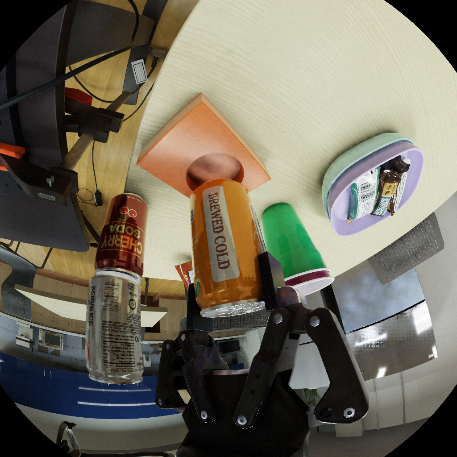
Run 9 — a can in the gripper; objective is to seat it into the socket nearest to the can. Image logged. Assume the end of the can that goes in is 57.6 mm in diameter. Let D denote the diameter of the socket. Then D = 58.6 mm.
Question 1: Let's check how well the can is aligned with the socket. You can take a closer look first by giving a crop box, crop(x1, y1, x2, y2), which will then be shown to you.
crop(80, 120, 320, 360)
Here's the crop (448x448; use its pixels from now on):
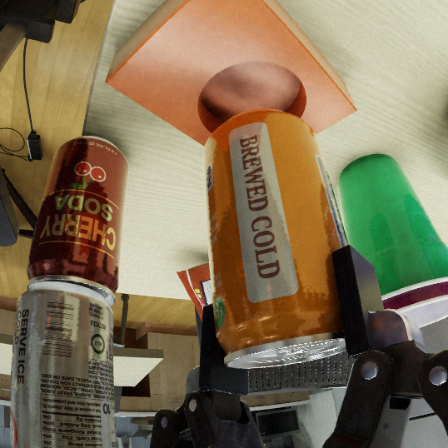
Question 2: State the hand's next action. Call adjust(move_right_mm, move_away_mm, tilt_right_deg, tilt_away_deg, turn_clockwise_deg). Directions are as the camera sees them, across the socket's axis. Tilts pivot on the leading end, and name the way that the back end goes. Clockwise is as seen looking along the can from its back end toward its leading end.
adjust(-0.4, -6.4, -1, -1, 0)
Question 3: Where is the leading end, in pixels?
[258, 141]
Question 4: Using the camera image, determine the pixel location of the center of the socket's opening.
[252, 106]
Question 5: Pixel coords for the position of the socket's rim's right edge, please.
[306, 98]
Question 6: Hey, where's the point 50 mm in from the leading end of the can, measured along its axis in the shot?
[274, 227]
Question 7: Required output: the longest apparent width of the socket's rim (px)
109 px
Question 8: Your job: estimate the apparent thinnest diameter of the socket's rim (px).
82 px
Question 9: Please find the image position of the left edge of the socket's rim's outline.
[198, 115]
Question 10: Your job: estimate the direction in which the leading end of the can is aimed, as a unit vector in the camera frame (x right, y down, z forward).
[-0.16, -0.84, 0.53]
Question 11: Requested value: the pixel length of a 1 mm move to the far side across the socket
1.4
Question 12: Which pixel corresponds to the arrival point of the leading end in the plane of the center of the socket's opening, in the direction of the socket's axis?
[254, 115]
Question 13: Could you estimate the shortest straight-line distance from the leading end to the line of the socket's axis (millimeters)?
6.4 mm
